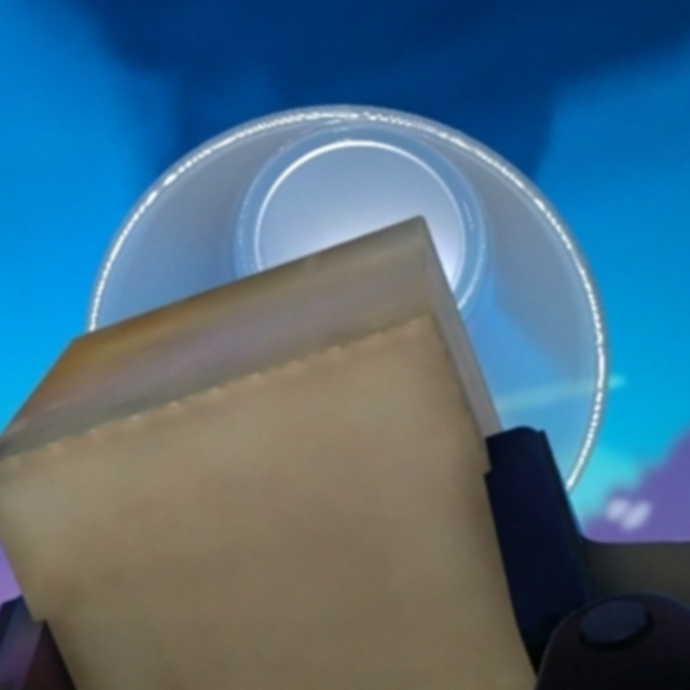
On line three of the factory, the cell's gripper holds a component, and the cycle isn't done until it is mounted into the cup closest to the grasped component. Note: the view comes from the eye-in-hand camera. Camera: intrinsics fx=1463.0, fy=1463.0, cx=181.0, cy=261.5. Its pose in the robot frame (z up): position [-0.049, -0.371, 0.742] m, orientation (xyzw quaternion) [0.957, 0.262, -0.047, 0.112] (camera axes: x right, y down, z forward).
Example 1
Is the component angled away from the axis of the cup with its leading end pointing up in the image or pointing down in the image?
Up

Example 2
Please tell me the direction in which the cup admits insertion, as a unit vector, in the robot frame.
[0.00, 0.00, -1.00]

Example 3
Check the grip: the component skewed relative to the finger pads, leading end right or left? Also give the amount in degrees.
Right, 1°

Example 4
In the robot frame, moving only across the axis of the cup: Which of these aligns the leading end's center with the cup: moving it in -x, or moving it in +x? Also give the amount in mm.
+x, 3.4 mm

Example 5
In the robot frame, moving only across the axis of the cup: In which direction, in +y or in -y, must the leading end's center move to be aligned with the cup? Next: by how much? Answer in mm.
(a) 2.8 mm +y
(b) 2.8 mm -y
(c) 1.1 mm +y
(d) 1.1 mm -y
b

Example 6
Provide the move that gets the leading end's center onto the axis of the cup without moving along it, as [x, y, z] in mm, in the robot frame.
[3.4, -2.8, 0.0]

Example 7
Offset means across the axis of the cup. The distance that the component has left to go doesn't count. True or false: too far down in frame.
False

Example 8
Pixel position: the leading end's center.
[309, 449]

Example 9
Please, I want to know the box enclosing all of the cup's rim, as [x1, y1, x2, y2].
[94, 119, 594, 601]

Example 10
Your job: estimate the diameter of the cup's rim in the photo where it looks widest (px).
502 px

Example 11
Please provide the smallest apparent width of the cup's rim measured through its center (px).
479 px

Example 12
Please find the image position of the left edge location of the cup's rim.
[93, 360]

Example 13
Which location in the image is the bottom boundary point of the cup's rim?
[333, 604]

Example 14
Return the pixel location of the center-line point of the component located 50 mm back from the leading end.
[280, 617]

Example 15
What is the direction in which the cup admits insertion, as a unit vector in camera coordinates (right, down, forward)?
[0.15, -0.19, 0.97]

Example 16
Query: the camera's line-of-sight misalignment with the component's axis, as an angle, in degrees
20°

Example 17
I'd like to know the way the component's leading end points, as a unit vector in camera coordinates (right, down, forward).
[0.14, -0.22, 0.96]

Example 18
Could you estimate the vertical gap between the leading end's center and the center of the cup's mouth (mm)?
56.4 mm

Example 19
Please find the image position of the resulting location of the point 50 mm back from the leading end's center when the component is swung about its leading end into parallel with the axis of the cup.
[278, 603]

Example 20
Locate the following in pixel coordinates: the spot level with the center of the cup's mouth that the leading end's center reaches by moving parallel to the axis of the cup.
[330, 346]

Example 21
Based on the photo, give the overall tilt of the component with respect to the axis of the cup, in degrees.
2°
